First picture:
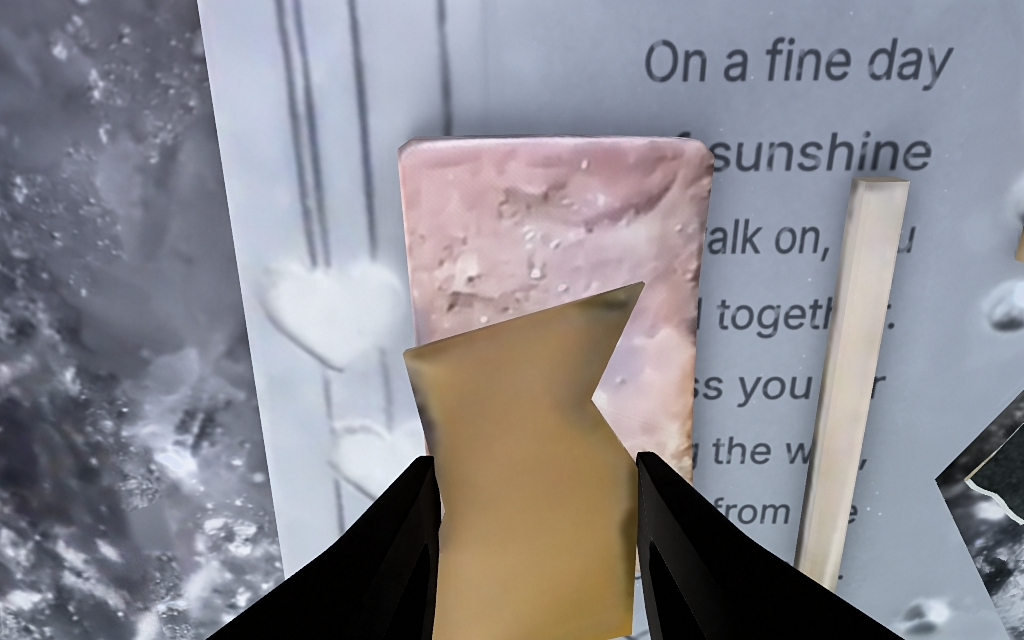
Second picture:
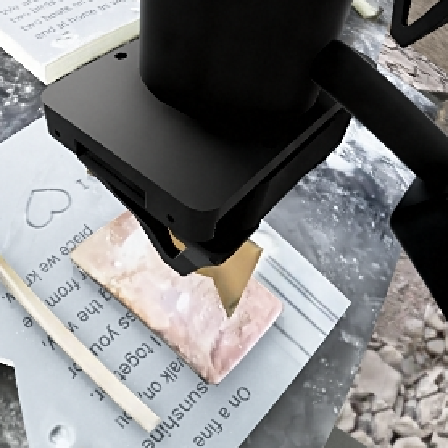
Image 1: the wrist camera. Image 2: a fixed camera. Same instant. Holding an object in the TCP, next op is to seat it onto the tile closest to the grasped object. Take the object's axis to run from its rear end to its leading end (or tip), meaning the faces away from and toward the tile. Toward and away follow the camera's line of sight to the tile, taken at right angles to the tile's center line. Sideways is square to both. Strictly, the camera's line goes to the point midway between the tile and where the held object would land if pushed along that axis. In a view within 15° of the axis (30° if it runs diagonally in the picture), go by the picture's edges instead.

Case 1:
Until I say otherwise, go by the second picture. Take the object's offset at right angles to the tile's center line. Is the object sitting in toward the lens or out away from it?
out
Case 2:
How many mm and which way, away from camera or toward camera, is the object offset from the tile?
10 mm away from the camera.
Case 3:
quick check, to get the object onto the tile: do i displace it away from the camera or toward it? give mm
toward the camera, 10 mm
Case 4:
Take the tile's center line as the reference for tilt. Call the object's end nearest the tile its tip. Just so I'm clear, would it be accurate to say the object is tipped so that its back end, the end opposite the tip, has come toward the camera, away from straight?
Yes
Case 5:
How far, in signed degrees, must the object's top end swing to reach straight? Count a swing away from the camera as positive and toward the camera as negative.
+3°
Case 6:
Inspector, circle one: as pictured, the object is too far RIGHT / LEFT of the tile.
Right
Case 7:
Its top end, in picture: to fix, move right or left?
left
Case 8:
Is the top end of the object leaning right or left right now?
Right
